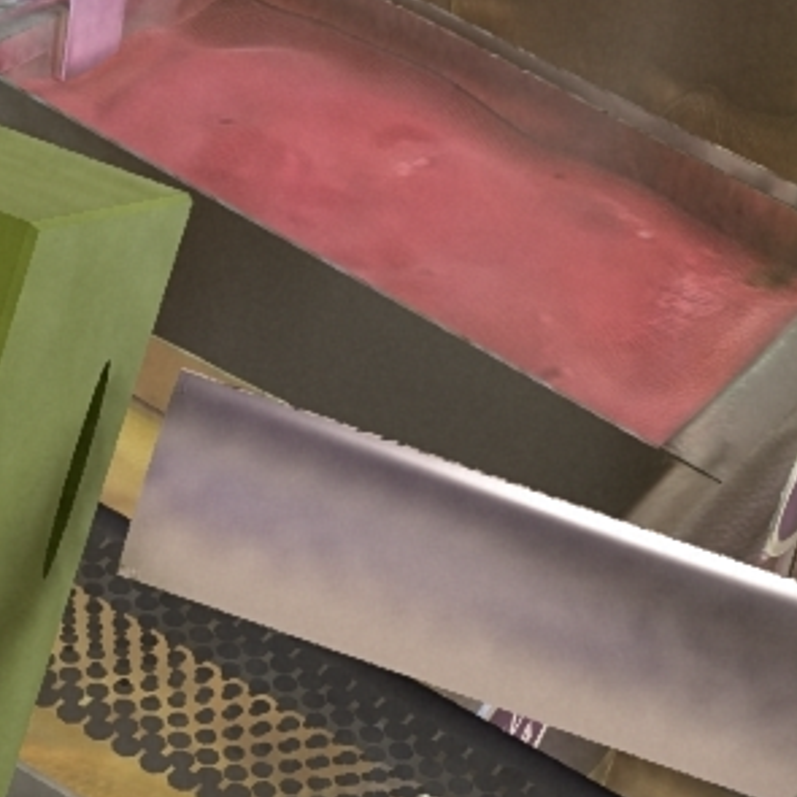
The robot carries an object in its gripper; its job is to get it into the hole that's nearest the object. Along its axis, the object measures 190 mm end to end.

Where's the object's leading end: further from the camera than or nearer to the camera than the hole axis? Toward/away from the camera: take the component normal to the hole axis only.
further
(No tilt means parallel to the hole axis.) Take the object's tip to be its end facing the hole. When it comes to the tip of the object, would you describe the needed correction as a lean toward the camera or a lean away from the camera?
Away
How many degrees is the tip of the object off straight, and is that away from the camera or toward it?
6°, toward the camera
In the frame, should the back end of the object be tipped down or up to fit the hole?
down
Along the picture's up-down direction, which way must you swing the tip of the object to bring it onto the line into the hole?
Upward
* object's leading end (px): (149, 471)
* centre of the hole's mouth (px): (75, 471)
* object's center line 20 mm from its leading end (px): (407, 561)
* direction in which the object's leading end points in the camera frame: [-0.94, -0.33, 0.04]
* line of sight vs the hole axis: 75 degrees
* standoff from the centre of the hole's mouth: 0.0040 m
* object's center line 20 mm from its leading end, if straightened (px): (402, 567)
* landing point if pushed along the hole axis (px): (99, 452)
